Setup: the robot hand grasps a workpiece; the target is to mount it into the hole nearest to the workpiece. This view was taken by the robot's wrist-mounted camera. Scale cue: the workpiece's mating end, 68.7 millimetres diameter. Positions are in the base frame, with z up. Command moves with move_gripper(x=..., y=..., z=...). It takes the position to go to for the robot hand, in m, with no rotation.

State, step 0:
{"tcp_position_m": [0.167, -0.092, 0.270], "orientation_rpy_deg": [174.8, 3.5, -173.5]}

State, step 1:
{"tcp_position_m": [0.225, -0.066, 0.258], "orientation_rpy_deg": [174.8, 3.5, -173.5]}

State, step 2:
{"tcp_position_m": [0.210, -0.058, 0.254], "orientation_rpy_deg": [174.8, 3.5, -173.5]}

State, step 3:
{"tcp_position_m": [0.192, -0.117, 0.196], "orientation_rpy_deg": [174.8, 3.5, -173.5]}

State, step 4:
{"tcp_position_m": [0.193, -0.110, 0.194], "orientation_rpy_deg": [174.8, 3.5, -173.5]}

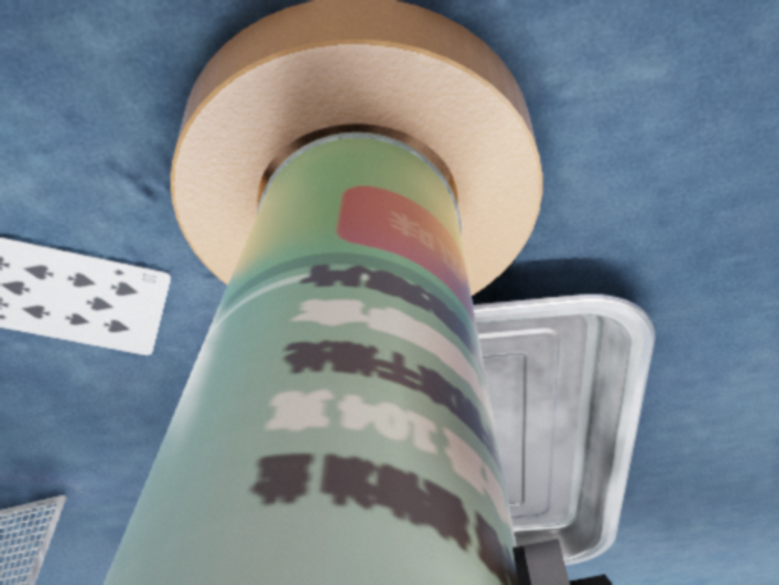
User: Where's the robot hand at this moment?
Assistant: [0.193, -0.110, 0.194]

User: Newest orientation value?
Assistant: [174.8, 3.5, -173.5]

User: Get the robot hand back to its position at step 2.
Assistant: move_gripper(x=0.210, y=-0.058, z=0.254)
